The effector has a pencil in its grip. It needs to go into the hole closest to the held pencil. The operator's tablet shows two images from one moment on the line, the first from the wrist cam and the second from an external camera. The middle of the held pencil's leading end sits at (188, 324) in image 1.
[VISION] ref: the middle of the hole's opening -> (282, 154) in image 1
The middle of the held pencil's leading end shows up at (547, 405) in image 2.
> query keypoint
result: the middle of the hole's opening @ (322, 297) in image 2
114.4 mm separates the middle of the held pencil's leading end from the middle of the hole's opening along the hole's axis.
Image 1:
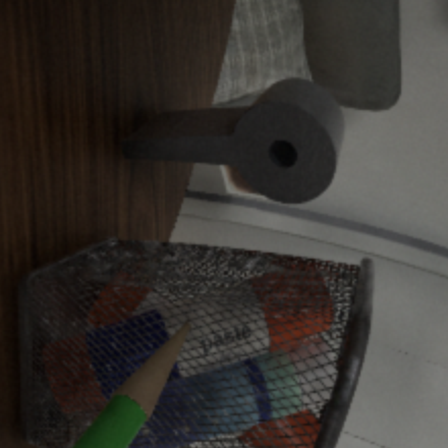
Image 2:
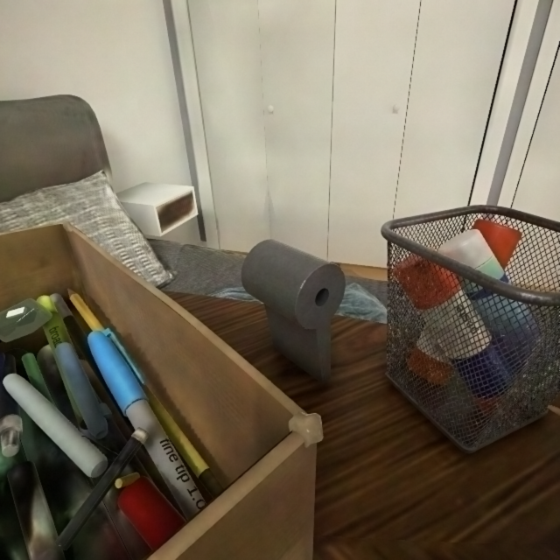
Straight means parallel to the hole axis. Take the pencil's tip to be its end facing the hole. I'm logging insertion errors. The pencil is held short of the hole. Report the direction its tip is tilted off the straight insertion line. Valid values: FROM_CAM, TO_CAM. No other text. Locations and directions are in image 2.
TO_CAM
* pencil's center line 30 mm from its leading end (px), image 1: (115, 426)
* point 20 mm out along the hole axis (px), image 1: (273, 170)
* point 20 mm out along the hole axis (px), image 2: (348, 310)
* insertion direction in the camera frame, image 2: [-0.64, -0.34, 0.69]
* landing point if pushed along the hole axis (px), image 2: (325, 294)
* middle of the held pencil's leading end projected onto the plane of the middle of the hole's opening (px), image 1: (284, 161)
